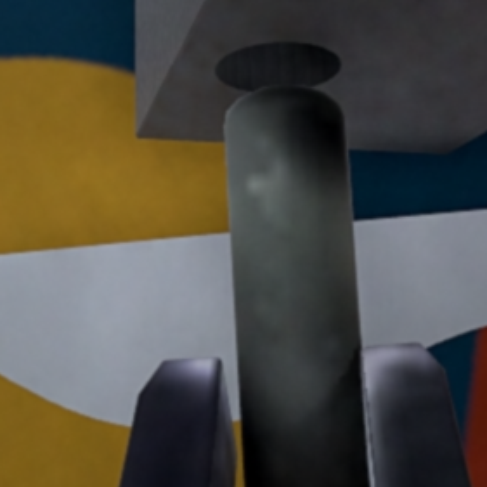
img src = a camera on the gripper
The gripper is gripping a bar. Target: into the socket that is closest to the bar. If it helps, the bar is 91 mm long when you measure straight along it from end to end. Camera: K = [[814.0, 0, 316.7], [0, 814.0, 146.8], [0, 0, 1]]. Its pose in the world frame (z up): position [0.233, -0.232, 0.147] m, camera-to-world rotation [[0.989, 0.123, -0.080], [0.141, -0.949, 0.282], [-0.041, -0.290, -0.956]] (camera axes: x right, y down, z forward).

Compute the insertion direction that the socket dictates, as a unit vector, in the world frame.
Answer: [-0.20, 0.98, 0.00]

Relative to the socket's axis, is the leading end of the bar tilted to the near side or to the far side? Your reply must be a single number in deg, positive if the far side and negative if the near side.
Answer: -11

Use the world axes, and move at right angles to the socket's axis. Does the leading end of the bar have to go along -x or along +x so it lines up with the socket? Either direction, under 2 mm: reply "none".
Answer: none

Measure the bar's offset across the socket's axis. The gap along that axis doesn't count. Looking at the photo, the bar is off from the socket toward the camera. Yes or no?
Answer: Yes

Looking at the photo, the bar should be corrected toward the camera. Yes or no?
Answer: No

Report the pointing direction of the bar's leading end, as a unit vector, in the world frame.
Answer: [-0.20, 0.96, 0.18]

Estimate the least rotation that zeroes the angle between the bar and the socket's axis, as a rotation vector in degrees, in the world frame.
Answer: [-10, -2, 0]

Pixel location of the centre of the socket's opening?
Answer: (278, 69)

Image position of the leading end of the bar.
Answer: (282, 86)

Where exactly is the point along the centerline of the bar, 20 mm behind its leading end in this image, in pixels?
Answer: (292, 243)

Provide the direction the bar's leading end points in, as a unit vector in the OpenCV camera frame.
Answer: [-0.07, -0.99, 0.11]

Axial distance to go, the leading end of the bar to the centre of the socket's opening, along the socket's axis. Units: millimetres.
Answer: 3.1 mm

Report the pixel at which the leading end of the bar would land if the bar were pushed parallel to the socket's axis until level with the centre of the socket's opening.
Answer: (281, 63)

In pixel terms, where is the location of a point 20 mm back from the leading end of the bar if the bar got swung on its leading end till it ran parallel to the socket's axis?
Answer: (290, 240)
